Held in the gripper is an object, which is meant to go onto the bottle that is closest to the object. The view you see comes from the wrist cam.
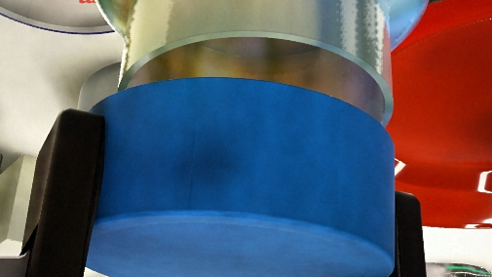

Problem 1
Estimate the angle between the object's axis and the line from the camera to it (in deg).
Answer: 67.3°
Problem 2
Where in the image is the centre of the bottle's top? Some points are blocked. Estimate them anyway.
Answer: (254, 111)
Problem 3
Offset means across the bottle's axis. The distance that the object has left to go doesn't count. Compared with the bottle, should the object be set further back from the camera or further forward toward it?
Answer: Further forward
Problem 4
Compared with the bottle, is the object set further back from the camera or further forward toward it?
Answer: Further back
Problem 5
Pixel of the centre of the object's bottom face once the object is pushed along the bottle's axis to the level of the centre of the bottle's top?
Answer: (238, 120)
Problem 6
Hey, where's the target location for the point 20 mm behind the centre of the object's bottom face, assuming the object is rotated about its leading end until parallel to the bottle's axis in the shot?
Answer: (231, 250)
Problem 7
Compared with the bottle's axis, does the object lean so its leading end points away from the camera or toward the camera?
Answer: Toward
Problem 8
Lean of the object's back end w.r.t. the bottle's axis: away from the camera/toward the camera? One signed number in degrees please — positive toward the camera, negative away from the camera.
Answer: -3.4
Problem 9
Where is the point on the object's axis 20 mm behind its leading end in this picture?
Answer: (229, 252)
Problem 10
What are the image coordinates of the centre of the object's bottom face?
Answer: (237, 151)
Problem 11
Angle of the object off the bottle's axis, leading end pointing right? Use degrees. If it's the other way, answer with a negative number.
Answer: 1.2
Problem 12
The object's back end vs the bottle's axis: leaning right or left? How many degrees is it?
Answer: Left, 1.2°
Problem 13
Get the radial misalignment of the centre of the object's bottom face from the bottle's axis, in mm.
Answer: 5.1 mm
